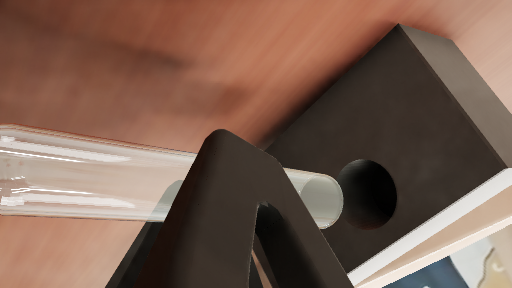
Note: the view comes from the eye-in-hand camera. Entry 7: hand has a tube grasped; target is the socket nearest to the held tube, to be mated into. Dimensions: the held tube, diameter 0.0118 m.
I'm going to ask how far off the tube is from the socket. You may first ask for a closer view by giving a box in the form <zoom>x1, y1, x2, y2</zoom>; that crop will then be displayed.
<zoom>290, 90, 460, 260</zoom>
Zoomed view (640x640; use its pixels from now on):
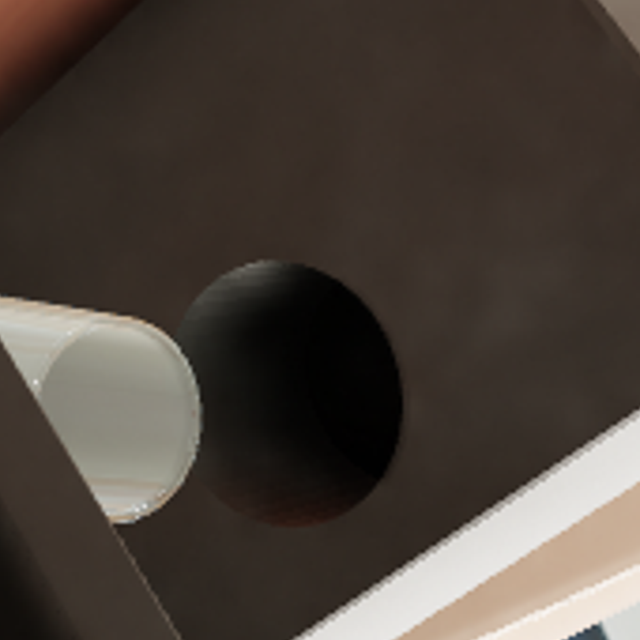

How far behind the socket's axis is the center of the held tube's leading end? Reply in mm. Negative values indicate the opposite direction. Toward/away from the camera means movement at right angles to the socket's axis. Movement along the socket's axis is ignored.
2

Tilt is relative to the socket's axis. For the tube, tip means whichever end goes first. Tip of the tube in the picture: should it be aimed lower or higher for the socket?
higher

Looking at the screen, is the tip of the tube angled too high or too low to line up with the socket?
Too low
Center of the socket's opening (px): [279, 394]
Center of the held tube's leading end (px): [113, 419]
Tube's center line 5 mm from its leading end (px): [62, 414]
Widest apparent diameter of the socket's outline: 269 px
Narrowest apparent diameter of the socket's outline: 232 px
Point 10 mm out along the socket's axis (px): [193, 410]

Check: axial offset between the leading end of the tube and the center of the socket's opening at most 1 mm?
No
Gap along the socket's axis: 15 mm
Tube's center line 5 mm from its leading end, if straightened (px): [61, 428]
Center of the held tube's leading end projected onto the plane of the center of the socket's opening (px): [251, 393]
